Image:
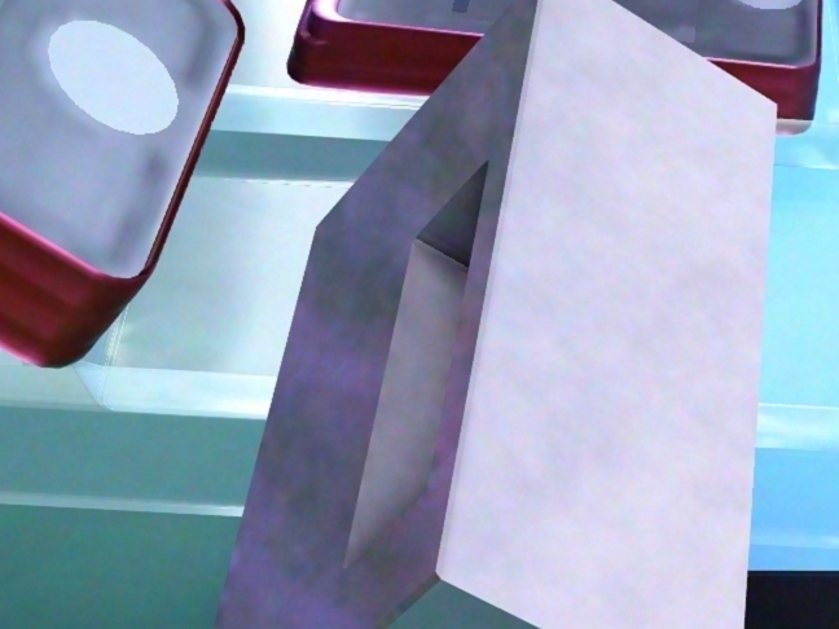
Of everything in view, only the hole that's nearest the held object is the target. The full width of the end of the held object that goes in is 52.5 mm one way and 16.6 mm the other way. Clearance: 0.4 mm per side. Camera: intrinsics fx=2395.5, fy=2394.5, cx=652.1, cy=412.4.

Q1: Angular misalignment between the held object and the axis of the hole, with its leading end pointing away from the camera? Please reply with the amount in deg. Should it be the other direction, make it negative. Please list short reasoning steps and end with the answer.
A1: If it were straight, the held object would be seen about 80° from end-on
It's seen about 81° from end-on
Its rear end leans 81 - 80 = 1° away from the camera, so its leading end points toward the camera
Final answer: -1
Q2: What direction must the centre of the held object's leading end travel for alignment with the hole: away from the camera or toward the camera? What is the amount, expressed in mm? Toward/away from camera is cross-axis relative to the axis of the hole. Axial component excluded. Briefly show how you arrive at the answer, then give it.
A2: Leading end at (169, 193), hole at (419, 355)
Gap along the axis ≈ 32.2 mm
Pushed straight in, it lands at (416, 327)
Its miss has a component of 15.4 px away from the camera
Scale that way ≈ 2.56 px/mm
Offset = 15.4 / 2.56 = 6.0 mm
Final answer: Toward, 6.0 mm
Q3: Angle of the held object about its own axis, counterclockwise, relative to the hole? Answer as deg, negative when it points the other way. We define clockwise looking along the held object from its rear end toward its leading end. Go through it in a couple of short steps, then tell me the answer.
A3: Across its leading end, its midline runs from (133, 236) to (207, 147)
Matched to the hole, that would run from (134, 235) to (206, 149)
So it's rolled about 2° counterclockwise
Final answer: +2
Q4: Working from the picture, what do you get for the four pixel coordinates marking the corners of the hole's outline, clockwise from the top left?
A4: (489, 156), (426, 492), (341, 573), (413, 239)
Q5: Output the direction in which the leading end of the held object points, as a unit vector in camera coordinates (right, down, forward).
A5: [0.79, 0.50, 0.36]
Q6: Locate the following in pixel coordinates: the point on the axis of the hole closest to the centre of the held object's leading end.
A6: (166, 218)
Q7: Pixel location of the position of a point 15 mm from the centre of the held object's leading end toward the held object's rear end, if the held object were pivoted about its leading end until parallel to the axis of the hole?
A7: (46, 126)
